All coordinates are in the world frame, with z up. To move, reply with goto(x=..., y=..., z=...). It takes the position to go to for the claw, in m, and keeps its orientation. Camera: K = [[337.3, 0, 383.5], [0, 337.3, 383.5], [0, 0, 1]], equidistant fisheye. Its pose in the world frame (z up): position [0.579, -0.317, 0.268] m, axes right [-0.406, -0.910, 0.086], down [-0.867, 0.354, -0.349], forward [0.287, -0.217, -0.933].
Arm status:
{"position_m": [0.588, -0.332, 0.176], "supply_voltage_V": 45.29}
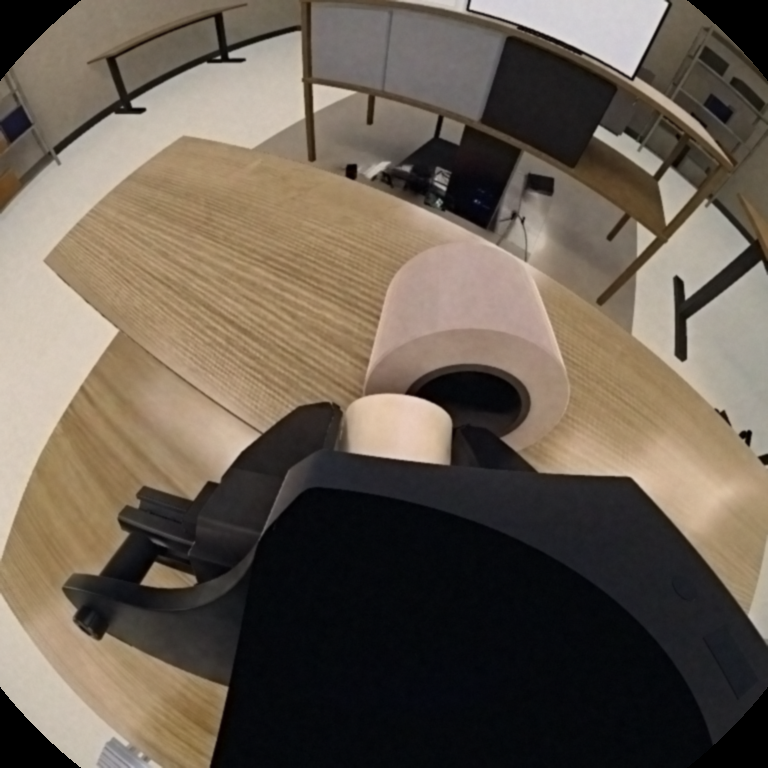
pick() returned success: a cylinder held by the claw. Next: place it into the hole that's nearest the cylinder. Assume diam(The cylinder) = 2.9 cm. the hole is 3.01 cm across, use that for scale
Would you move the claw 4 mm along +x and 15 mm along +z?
goto(x=0.592, y=-0.332, z=0.191)
